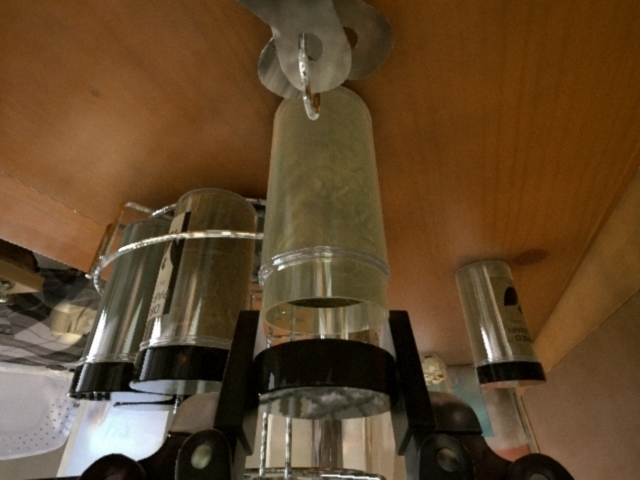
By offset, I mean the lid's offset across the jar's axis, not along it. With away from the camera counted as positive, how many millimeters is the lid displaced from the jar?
9.7 mm
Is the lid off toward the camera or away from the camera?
away from the camera
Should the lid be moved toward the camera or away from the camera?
toward the camera
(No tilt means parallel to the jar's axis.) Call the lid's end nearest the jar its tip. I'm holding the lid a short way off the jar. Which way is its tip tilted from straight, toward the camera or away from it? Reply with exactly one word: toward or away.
away
